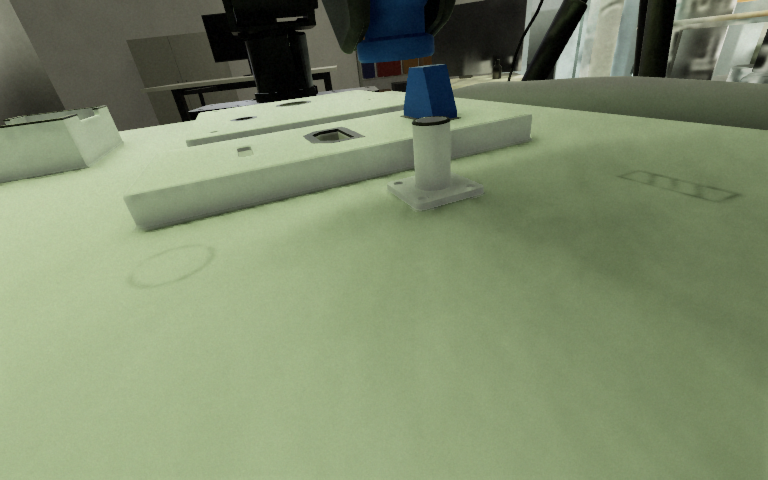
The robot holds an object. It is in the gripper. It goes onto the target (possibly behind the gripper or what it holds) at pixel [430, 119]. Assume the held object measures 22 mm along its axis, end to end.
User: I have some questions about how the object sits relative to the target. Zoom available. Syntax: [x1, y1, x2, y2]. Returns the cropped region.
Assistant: [280, 0, 490, 210]
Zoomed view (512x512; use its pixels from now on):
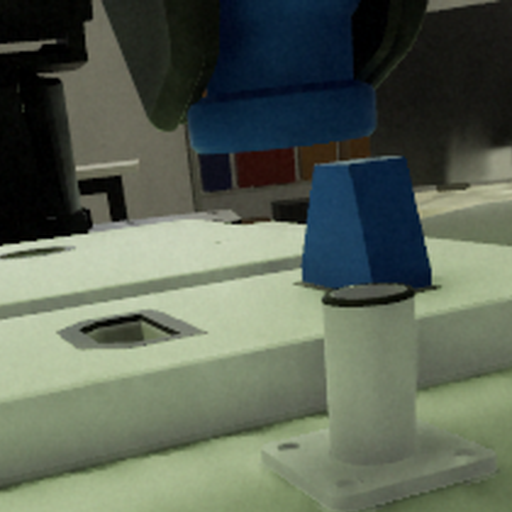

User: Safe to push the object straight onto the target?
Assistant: No. Move the object 6.4 mm right and 3.4 mm to the far side. Then slide it straight on.
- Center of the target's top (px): (367,290)
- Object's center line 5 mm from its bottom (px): (278,70)
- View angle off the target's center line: 80.3 degrees
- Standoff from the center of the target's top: 12.4 mm
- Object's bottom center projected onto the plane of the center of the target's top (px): (295,304)
